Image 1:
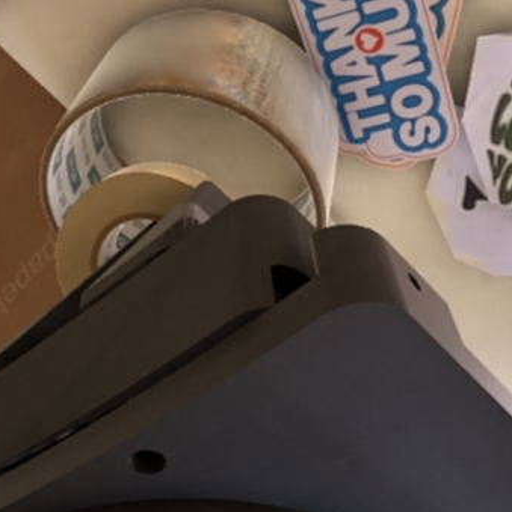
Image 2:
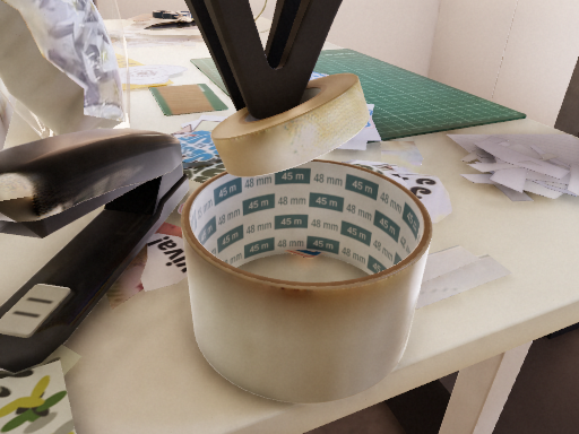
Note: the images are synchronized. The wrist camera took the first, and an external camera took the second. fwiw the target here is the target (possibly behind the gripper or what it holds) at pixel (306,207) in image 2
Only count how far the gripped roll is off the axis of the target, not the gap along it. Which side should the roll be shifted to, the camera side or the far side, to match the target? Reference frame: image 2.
The camera side, 3.3 mm.

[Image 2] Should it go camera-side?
Yes.

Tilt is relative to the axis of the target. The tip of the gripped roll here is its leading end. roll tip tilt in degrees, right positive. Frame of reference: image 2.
23

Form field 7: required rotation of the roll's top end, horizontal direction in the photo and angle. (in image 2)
Right, 23°

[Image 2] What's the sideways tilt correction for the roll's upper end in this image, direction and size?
Right, 23°

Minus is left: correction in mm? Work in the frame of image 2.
4.1 mm

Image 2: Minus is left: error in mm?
-4.1 mm

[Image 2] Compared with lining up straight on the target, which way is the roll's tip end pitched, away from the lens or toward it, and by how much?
Toward the lens, 5°

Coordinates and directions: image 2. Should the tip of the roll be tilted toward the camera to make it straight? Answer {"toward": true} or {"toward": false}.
{"toward": false}

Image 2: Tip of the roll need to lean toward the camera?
No
